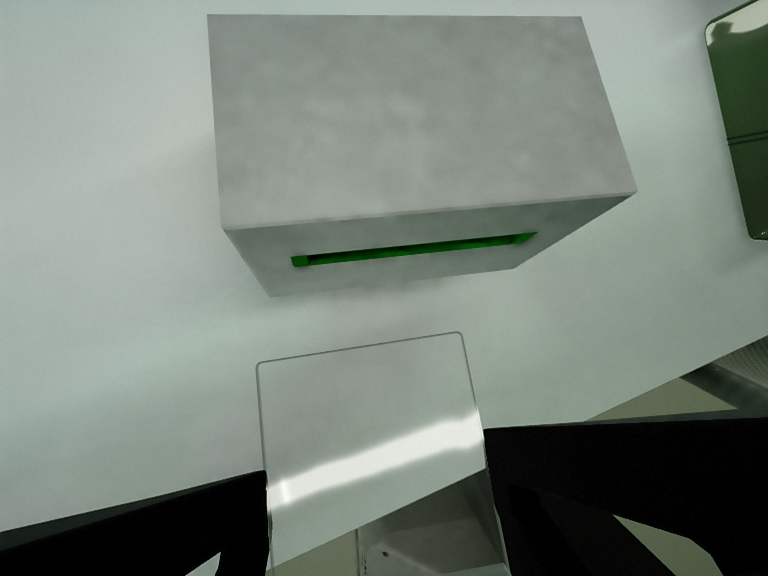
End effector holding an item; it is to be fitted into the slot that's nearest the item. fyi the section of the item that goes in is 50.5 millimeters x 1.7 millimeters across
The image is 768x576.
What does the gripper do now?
Twist the item 7.3° clockwise, as seen from its rear end. Move the item 18 mm right. Then guide it straight in.
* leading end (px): [359, 346]
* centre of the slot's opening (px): [417, 249]
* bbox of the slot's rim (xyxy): [307, 233, 524, 265]
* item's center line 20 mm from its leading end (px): [371, 432]
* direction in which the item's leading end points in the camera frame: [-0.15, -0.96, 0.22]
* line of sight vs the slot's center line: 72.7°
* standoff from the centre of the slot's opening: 23 mm
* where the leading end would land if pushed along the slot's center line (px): [347, 258]
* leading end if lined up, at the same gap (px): [433, 335]
